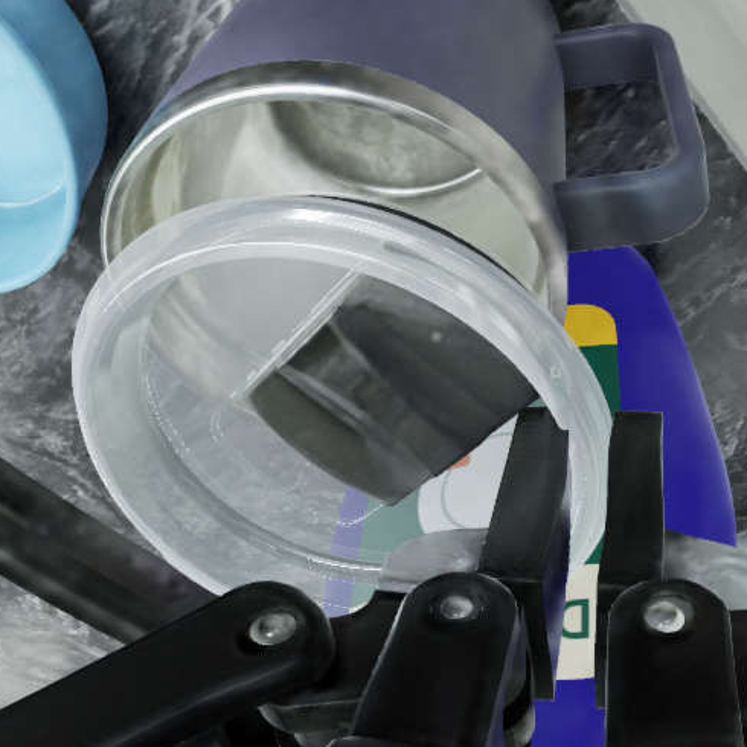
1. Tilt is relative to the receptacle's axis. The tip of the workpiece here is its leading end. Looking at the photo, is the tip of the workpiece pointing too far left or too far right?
It's pointing too far right.
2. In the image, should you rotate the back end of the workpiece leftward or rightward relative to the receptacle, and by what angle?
Rightward, 7°
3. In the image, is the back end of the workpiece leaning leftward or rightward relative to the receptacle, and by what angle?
Leftward, 7°
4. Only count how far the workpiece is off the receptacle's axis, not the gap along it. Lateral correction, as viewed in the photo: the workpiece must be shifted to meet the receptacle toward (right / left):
Left
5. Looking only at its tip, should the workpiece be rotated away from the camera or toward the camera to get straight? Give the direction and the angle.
Toward the camera, 9°
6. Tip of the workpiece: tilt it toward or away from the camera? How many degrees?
Toward, 9°
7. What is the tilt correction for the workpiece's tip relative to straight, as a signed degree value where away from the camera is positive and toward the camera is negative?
-9°
